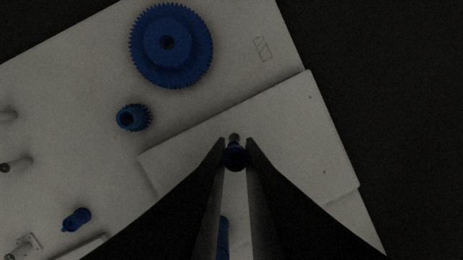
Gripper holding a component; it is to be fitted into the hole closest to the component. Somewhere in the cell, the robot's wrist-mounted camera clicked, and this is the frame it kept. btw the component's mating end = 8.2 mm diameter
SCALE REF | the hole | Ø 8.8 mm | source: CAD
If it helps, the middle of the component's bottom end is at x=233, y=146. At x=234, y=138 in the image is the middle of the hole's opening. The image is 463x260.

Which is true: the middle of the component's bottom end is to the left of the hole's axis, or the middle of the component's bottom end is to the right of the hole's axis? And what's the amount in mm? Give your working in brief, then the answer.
Leading end at x=233, y=146, hole at x=234, y=138
Gap along the axis ≈ 29.8 mm
Pushed straight in, it lands at x=232, y=138
Its miss has a component of 2.0 px left
Scale that way ≈ 1.28 px/mm
Offset = 2.0 / 1.28 = 1.6 mm
Answer: 1.6 mm left
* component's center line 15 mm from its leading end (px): x=234, y=152
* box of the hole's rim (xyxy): [228, 133, 240, 144]
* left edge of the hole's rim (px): x=228, y=138
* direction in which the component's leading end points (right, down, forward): [-0.02, -0.13, 0.99]
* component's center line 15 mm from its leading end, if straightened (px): x=234, y=152
